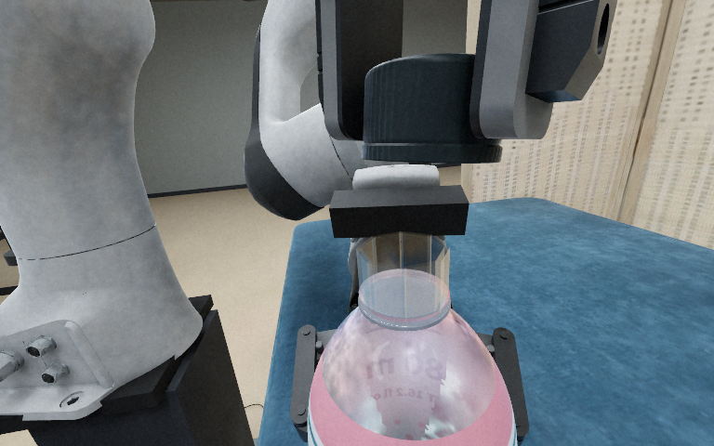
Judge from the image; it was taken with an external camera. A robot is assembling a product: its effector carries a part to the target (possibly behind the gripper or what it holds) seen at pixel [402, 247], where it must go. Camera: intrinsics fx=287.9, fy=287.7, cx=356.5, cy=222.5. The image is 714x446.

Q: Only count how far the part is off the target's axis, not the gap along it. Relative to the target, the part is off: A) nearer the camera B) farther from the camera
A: A
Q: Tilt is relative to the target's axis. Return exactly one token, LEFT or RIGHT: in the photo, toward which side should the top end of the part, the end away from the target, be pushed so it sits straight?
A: LEFT
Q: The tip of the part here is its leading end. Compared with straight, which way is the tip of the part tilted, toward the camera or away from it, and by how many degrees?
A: Toward the camera, 5°
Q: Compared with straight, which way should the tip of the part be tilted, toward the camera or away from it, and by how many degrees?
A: Away from the camera, 5°
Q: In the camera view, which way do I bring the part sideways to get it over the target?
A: To the left
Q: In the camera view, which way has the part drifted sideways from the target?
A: To the right
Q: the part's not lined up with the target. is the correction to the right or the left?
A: to the left
